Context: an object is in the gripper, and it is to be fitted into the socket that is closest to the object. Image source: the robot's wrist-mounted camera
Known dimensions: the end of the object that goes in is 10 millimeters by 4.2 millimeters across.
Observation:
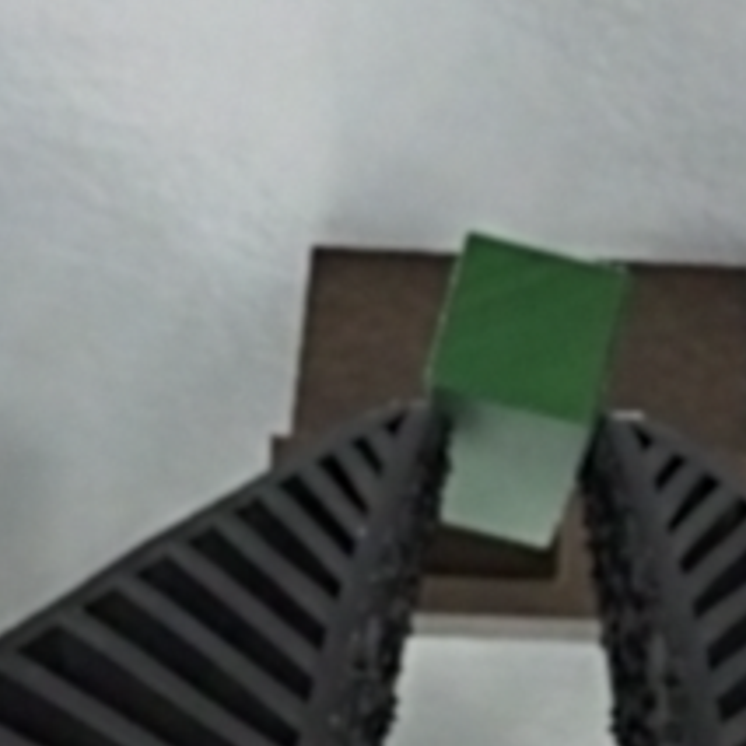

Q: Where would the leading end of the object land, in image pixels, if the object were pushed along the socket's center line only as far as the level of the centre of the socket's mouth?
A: (490, 561)
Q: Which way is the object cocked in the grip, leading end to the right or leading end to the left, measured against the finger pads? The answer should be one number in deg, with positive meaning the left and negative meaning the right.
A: 0
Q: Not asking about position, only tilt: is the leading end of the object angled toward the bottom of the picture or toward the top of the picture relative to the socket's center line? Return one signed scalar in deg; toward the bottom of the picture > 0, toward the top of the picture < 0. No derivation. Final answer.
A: 0
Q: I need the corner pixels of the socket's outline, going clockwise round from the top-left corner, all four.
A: (423, 495), (563, 501), (560, 583), (419, 577)
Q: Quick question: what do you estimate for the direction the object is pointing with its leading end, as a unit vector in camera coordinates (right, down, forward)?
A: [-0.05, 0.22, 0.97]
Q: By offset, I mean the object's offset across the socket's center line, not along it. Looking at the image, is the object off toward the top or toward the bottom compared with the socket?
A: It's off toward the bottom of the image.
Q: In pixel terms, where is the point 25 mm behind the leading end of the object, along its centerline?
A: (505, 472)
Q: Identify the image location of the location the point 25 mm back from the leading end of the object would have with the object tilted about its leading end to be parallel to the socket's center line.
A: (506, 473)
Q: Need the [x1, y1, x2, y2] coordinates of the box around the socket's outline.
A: [419, 495, 563, 583]
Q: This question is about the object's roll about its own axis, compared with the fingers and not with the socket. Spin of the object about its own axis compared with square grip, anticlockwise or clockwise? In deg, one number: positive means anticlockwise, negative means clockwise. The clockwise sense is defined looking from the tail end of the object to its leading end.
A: -12
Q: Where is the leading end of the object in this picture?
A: (497, 518)
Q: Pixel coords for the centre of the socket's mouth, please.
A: (491, 539)
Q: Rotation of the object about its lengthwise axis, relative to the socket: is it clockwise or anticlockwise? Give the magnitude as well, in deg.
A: clockwise, 12°
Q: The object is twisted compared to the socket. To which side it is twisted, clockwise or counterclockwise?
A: Clockwise
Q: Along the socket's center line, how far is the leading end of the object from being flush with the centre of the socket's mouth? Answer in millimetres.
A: Hard to tell when looking along the axis: roughly 13 to 39 mm. A side view would help.
